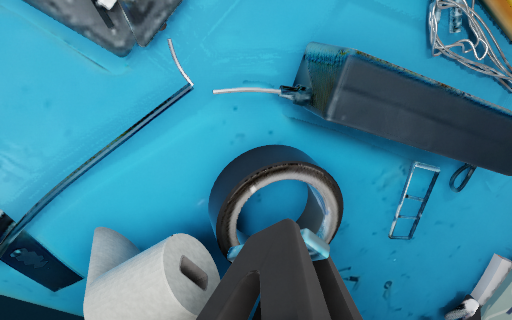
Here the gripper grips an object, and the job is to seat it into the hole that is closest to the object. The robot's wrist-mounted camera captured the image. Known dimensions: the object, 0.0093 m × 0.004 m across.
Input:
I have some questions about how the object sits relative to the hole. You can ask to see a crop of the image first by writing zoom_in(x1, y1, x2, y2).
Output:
zoom_in(170, 130, 360, 320)
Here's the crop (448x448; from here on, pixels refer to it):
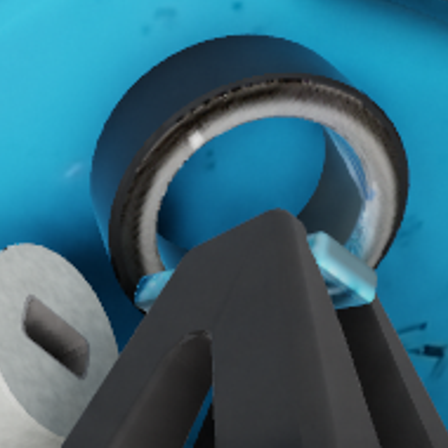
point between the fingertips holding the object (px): (275, 258)
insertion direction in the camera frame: [-0.81, 0.48, 0.35]
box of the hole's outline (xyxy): [22, 293, 88, 380]
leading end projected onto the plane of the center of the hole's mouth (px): (63, 356)
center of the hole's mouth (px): (56, 337)

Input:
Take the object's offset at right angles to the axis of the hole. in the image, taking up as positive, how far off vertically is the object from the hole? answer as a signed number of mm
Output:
-2 mm

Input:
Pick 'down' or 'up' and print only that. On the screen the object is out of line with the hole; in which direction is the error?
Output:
down

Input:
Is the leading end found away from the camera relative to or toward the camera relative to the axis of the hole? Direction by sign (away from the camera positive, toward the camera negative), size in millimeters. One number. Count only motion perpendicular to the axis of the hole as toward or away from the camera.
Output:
0
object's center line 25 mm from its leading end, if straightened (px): (342, 218)

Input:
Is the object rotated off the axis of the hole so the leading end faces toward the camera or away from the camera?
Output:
away

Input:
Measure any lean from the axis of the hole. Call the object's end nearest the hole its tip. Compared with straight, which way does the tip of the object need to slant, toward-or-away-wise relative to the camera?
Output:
Toward the camera
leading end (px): (162, 307)

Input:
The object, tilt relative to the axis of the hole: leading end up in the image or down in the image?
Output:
up

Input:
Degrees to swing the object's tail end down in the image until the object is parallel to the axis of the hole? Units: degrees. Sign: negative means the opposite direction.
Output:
-9
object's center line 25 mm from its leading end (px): (319, 274)
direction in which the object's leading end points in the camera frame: [-0.66, 0.30, 0.68]
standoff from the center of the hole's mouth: 16 mm
